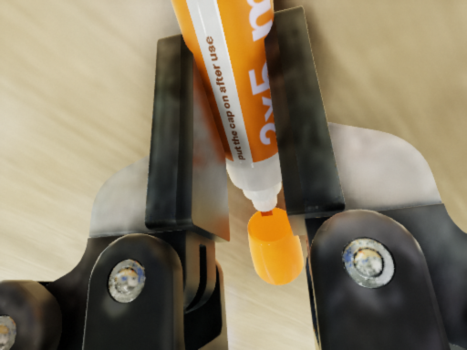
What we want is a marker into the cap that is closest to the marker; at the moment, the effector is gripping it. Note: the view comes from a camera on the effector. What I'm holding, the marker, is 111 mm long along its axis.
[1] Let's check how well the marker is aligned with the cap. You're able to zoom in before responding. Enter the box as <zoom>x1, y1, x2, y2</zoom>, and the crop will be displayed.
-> <zoom>190, 130, 330, 270</zoom>
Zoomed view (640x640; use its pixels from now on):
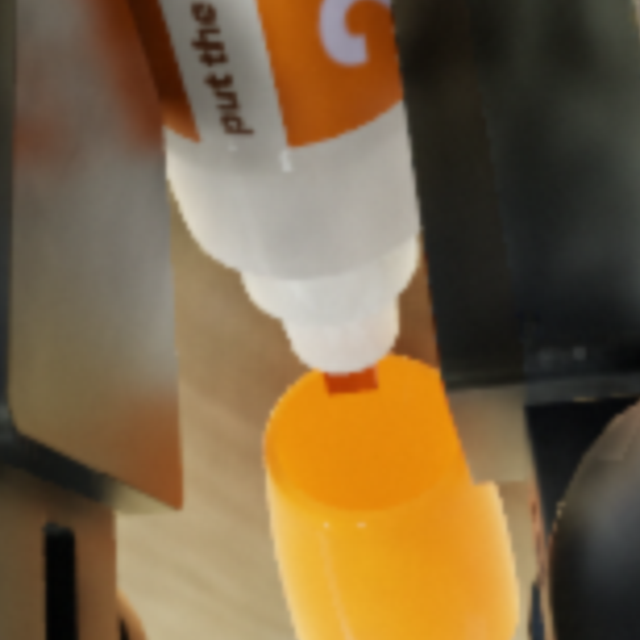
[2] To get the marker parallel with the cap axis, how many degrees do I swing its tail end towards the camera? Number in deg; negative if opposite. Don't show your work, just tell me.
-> -1
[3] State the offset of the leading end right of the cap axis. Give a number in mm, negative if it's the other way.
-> 0.0
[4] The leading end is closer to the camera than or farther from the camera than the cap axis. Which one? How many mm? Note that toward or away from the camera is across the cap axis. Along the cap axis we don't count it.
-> farther, 3.1 mm
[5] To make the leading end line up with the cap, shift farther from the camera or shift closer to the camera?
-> closer
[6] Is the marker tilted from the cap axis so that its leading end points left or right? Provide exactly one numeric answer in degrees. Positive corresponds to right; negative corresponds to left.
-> 0
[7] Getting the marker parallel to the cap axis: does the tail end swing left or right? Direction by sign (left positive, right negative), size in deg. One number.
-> 0
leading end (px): [354, 375]
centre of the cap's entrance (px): [366, 432]
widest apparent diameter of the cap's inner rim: 182 px
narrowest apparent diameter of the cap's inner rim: 147 px
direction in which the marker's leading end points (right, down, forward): [0.21, 0.72, 0.66]
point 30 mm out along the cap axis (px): [296, 98]
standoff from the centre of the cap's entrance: 2.6 mm
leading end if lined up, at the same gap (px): [362, 409]
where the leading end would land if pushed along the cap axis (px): [359, 398]
